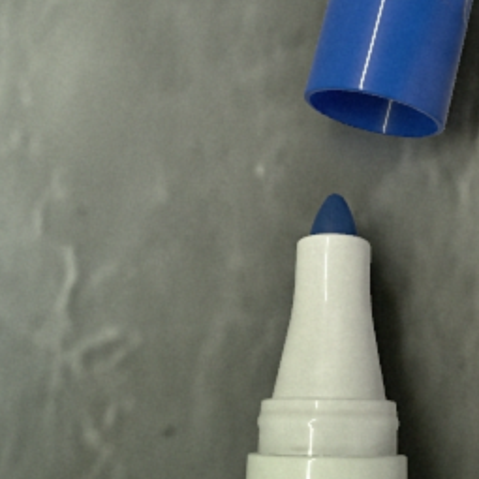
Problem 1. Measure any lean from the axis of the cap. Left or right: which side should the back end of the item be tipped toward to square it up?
Left

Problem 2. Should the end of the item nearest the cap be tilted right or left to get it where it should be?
right

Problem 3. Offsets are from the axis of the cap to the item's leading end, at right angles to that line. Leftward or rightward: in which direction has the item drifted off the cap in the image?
Leftward

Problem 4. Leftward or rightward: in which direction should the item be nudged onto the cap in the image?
Rightward

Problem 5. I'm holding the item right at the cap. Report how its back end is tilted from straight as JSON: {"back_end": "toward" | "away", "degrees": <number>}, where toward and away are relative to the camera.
{"back_end": "toward", "degrees": 10.2}

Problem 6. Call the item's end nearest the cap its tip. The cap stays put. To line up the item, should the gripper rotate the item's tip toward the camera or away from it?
Rotate the tip 10.2° toward the camera.

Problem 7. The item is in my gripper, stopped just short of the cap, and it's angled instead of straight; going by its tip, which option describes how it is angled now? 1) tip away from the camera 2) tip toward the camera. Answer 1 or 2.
1
